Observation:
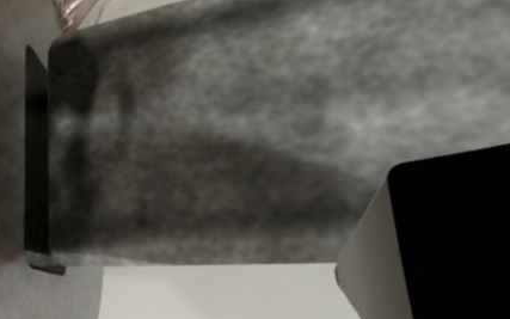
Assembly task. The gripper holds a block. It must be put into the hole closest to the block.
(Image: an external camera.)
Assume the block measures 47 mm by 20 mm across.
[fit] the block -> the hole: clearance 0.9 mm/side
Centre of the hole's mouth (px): (46, 162)
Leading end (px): (63, 157)
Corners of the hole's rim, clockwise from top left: (25, 37), (61, 93), (66, 277), (24, 266)
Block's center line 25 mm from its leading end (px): (183, 141)
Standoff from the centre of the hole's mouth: 4.2 mm
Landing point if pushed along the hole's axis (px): (45, 161)
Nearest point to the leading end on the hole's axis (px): (64, 158)
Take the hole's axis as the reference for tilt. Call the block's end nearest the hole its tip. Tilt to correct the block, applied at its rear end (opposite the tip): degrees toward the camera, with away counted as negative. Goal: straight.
-4.2°
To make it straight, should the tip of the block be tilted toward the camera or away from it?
The tip should be tilted 4.2° toward the camera.
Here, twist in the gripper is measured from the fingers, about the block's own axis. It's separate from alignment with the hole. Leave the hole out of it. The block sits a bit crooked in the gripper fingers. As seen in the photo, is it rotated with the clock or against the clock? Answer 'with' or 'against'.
against
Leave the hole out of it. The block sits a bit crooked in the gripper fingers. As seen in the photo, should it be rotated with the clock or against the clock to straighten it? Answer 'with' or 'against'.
with
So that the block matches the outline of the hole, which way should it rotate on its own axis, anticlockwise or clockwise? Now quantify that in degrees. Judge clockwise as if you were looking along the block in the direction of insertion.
6.5° clockwise
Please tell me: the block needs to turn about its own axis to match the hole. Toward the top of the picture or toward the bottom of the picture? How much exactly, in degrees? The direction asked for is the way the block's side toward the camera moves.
6.5° up
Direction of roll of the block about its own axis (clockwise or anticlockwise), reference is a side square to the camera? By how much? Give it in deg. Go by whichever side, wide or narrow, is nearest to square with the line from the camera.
18.7° clockwise
